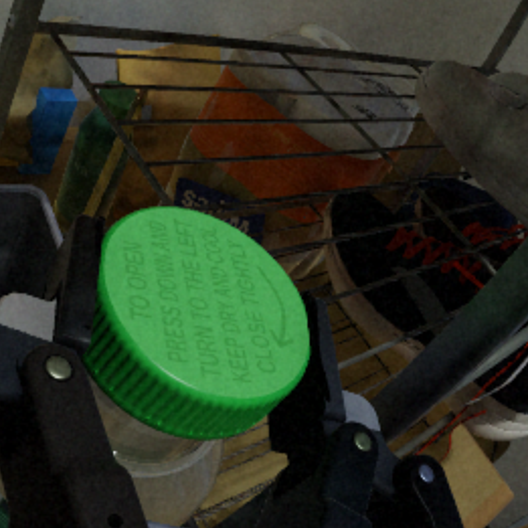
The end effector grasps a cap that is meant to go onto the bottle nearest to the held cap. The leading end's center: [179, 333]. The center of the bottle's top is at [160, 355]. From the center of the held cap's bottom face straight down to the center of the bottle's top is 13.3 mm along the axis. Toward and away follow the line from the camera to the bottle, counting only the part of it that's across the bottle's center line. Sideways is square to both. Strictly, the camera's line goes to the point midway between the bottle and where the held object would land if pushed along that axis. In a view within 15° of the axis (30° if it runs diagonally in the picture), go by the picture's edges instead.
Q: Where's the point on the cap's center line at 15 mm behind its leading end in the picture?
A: [208, 299]
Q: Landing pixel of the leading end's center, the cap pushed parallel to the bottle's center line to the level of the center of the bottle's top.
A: [158, 362]
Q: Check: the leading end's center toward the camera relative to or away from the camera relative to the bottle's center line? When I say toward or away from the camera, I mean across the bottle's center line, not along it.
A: toward
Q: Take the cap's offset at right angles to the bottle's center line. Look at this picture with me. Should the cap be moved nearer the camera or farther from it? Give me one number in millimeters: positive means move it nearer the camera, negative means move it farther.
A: -2 mm
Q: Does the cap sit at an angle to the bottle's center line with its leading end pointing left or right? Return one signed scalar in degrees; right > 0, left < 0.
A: -4
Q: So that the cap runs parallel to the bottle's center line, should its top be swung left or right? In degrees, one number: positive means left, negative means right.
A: 4
